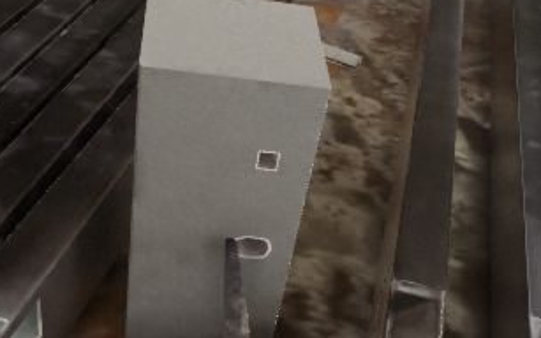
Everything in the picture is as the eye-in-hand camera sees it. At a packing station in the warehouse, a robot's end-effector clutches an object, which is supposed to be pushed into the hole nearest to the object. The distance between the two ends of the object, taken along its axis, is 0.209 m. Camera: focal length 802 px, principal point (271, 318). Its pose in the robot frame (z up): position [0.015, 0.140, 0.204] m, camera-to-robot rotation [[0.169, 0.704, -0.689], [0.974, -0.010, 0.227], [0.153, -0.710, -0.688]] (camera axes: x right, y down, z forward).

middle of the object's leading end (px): (231, 239)
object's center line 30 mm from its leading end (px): (235, 304)
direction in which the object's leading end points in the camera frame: [-0.07, -0.67, 0.74]
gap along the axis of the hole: 1 mm
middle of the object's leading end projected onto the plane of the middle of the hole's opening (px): (231, 237)
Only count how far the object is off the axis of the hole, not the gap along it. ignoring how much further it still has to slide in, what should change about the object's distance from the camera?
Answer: make it farther
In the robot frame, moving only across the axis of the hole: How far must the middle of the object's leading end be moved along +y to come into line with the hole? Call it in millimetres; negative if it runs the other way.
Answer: 7
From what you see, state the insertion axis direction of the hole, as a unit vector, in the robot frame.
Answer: [-0.99, 0.11, 0.00]
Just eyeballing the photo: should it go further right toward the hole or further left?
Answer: It should go further right.
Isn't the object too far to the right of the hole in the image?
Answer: No
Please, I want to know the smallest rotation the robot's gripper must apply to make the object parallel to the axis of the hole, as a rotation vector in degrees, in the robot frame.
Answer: [0, 2, -1]
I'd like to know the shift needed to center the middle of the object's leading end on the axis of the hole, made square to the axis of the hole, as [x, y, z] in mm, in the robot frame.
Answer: [0.8, 6.7, -3.1]
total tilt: 2.3°
